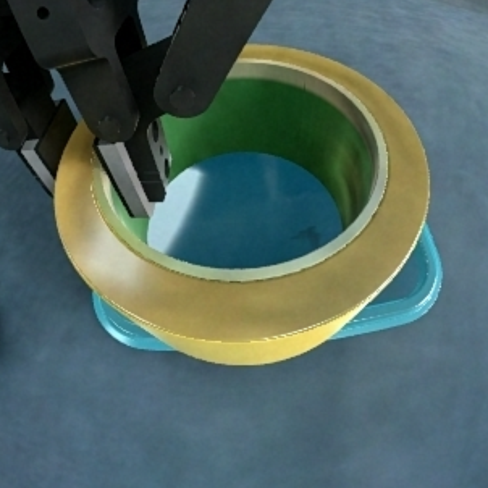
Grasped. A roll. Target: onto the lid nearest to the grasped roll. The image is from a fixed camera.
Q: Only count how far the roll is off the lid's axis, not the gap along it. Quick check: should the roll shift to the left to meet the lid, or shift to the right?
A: It should shift to the right.
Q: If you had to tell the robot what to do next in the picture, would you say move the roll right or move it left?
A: I'd say move it right.
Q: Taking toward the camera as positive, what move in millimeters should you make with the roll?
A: -13 mm
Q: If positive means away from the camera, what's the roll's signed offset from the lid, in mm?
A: -13 mm
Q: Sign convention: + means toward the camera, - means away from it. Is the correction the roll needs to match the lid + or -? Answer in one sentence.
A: The correction is -.
